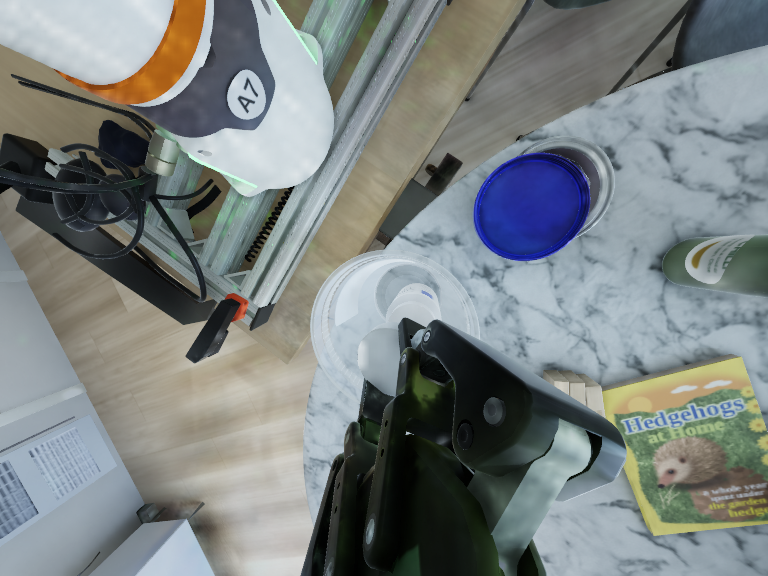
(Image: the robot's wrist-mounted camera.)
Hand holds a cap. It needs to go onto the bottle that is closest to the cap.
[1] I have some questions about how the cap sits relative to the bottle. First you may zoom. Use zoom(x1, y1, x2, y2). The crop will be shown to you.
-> zoom(320, 260, 460, 400)
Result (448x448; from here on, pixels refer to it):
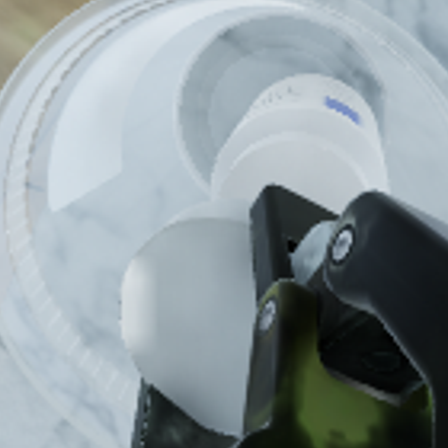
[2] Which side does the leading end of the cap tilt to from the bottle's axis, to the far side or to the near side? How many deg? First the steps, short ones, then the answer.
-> Leading end at (242,302)
10 mm back along its center line: (226,323)
If it were straight, that would be at (235,323)
The difference has a component of 2.7 px to the far side
At about 4.5 px/mm, that's 2.7 / 4.5 = 0.6 mm
Its back end leans asin(0.6 / 10) = 3° that way, so its leading end points to the near side
=> near side, 3 degrees
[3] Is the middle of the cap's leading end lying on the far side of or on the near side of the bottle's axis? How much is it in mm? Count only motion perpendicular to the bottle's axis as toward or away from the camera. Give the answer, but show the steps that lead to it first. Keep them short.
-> Leading end at (242,302), bottle at (292,217)
Gap along the axis ≈ 36.9 mm
Pushed straight on, it lands at (261,241)
Its miss has a component of 31.6 px to the far side
Scale that way ≈ 3.58 px/mm
Offset = 31.6 / 3.58 = 8.8 mm
=> far side, 8.8 mm
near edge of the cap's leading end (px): (267,204)
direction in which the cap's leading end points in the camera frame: [0.36, -0.17, 0.92]
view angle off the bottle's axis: 19 degrees
